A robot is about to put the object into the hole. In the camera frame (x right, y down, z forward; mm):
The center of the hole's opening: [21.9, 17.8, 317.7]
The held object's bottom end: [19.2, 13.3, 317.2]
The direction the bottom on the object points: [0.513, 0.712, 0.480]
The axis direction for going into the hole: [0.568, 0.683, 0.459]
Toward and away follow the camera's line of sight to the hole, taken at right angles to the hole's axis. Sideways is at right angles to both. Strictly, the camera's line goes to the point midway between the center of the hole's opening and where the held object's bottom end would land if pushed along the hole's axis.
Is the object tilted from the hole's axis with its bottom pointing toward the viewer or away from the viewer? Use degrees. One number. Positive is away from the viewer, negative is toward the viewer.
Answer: 1.4

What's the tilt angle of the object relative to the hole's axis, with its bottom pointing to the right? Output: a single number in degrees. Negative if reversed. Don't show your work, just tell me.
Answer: -3.6

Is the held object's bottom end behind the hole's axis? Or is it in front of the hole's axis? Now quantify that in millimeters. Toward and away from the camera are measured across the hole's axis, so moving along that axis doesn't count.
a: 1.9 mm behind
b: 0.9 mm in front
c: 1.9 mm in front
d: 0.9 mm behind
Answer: a
